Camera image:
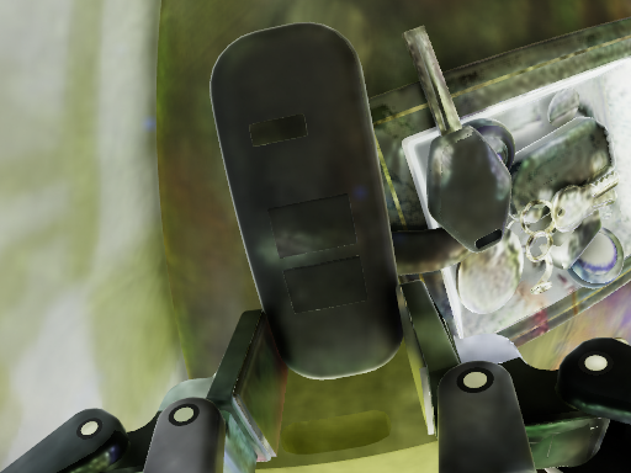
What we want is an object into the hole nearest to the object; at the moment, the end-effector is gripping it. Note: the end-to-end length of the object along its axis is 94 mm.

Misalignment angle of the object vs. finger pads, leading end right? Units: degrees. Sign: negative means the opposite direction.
-1

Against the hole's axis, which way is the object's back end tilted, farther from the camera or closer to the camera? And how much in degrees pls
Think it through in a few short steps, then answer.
If it were straight, the object would be seen about 47° from end-on
It's seen about 51° from end-on
Its back end leans 51 - 47 = 4° farther from the camera, so its leading end points closer to the camera
=> farther, 4 deg

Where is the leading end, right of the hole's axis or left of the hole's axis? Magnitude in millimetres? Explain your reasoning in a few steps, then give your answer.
Leading end at [348, 369], hole at [335, 433]
Gap along the axis ≈ 29.1 mm
Pushed straight in, it lands at [363, 426]
Its miss has a component of 28.7 px right
Scale that way ≈ 2.97 px/mm
Offset = 28.7 / 2.97 = 9.7 mm
=> right, 9.7 mm
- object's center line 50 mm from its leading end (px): [310, 207]
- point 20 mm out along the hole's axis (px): [322, 396]
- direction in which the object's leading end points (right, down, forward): [0.19, 0.97, 0.18]
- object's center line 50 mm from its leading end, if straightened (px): [310, 211]
